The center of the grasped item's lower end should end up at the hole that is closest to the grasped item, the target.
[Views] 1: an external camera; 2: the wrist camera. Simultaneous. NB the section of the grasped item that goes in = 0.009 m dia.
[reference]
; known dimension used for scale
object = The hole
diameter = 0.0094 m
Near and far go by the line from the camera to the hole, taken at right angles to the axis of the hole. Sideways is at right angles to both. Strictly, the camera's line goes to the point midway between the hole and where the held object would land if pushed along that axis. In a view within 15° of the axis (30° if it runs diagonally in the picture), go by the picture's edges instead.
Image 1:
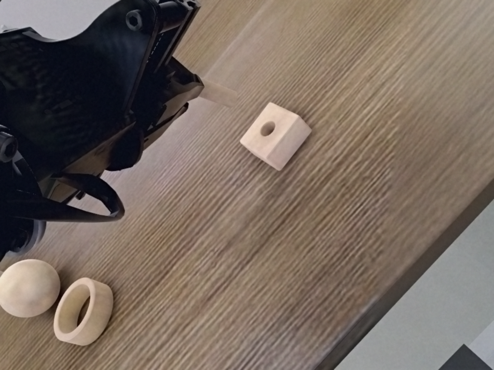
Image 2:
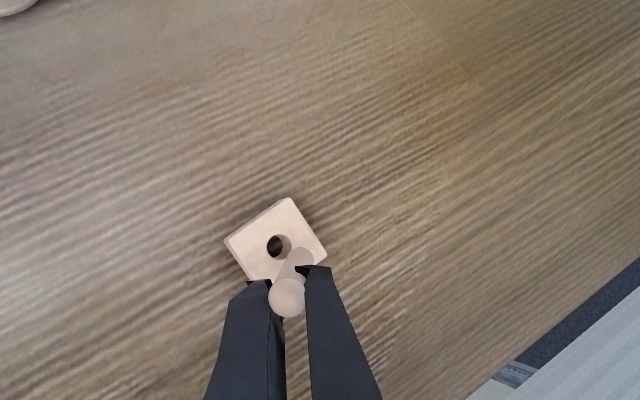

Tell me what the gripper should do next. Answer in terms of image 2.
Swing the grasped item's tail end 19.1 degrees right and 6.2 degrees up in the image, pivoting on its leading end. Move the grasped item 3.7 mm up in the image. Then push it straight in.
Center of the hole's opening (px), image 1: [267, 128]
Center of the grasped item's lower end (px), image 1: [232, 99]
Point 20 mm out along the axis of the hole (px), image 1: [246, 108]
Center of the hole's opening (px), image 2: [279, 247]
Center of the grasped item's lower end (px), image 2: [300, 260]
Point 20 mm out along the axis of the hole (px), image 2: [292, 248]
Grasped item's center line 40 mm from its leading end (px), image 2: [289, 286]
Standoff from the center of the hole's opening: 32.0 mm
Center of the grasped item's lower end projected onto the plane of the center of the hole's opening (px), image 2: [278, 256]
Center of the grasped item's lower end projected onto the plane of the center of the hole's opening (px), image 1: [267, 133]
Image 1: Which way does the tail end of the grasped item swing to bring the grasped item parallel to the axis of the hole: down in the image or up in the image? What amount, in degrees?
Up, 20.0 degrees
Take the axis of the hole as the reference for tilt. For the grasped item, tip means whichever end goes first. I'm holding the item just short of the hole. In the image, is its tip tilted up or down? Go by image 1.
Up
